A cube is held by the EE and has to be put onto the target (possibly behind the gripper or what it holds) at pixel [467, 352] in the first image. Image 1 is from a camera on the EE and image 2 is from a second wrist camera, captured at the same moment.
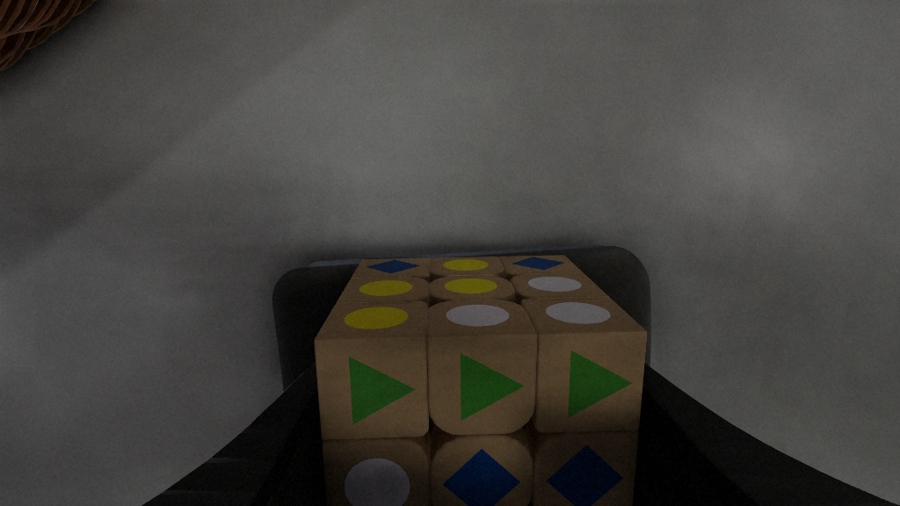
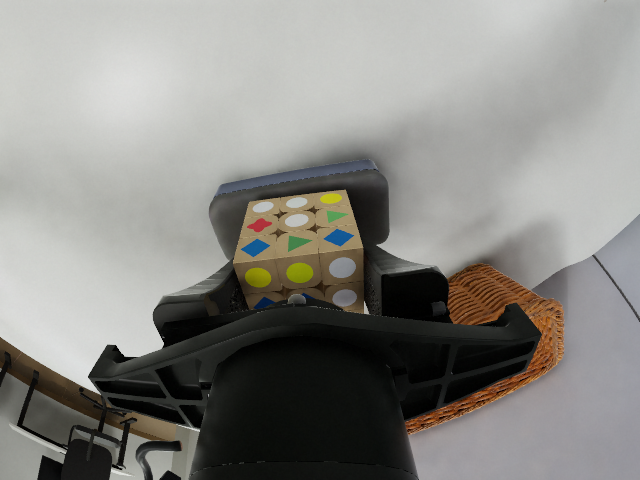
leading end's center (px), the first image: (464, 351)
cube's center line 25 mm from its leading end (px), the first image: (470, 395)
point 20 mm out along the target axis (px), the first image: (471, 378)
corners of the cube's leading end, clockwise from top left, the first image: (361, 258), (564, 254), (557, 435), (371, 441)
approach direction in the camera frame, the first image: [-0.02, -0.15, 0.99]
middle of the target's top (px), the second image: (300, 227)
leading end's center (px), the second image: (303, 235)
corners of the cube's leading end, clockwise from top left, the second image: (248, 201), (345, 189), (350, 265), (268, 274)
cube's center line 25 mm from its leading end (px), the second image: (303, 261)
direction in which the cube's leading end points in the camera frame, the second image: [-0.05, -0.57, 0.82]
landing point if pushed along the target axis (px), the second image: (303, 230)
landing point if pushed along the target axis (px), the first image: (463, 345)
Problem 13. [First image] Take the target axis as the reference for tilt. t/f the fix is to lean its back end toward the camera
true
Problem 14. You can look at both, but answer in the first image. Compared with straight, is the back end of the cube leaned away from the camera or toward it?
Away from the camera
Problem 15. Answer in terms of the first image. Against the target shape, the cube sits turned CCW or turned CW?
CW
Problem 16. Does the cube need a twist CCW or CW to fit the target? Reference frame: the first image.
It needs a 3° twist CCW.
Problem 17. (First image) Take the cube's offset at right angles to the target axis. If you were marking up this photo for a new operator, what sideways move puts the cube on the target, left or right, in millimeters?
Right, 0.8 mm
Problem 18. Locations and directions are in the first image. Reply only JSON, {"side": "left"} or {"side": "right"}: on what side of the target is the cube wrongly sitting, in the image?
{"side": "left"}
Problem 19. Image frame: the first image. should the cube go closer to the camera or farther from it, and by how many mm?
farther from the camera, 2.4 mm
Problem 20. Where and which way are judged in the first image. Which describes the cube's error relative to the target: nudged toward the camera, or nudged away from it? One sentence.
It's nudged toward the camera.
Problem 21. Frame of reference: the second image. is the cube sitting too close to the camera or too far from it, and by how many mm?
too far from the camera, 2.1 mm
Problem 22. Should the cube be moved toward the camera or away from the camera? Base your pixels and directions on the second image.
toward the camera
